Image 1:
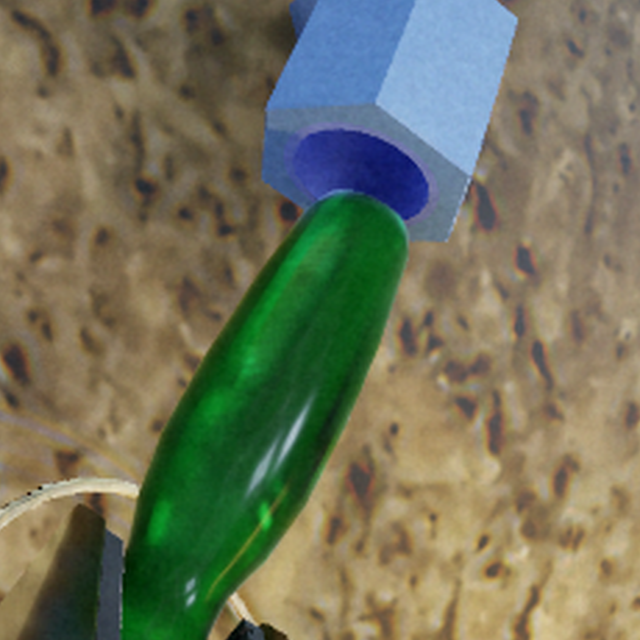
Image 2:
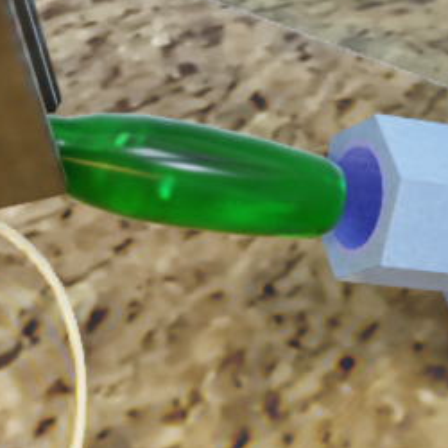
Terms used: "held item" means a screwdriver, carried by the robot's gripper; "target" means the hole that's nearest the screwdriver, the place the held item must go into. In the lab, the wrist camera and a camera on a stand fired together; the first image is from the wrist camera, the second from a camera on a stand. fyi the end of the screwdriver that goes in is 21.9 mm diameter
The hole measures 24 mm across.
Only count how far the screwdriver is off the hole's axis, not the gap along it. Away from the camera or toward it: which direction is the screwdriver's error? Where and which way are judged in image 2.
Toward the camera.
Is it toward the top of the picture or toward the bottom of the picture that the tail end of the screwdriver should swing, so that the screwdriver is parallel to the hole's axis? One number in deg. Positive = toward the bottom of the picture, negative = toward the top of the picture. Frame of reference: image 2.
3
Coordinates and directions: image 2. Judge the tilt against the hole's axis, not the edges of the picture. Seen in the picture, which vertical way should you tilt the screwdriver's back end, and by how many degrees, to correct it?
Down, 3°
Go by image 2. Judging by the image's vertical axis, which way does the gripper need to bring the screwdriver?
Up
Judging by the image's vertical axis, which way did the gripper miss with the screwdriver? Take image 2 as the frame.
Down
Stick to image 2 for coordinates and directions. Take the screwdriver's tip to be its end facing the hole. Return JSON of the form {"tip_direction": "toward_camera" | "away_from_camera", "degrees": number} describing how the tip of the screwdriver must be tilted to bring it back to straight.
{"tip_direction": "away_from_camera", "degrees": 5}
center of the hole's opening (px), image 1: [360, 178]
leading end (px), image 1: [366, 215]
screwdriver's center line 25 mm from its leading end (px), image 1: [304, 336]
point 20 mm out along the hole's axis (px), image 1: [321, 274]
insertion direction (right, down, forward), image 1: [0.34, -0.75, 0.57]
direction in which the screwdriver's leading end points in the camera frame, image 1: [0.42, -0.70, 0.57]
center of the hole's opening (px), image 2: [355, 197]
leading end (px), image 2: [336, 201]
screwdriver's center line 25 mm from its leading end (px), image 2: [236, 183]
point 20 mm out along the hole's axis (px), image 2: [278, 187]
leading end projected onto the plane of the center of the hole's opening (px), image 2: [360, 204]
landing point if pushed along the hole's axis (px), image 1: [377, 186]
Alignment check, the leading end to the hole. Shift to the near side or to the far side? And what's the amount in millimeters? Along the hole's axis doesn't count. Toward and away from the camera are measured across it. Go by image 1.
0 mm
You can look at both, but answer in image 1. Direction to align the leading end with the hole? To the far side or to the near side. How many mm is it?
0 mm
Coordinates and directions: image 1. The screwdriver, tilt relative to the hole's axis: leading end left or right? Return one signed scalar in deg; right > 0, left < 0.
5
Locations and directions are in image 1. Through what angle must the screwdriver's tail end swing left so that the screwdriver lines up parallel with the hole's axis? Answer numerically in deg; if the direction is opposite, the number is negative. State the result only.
-5
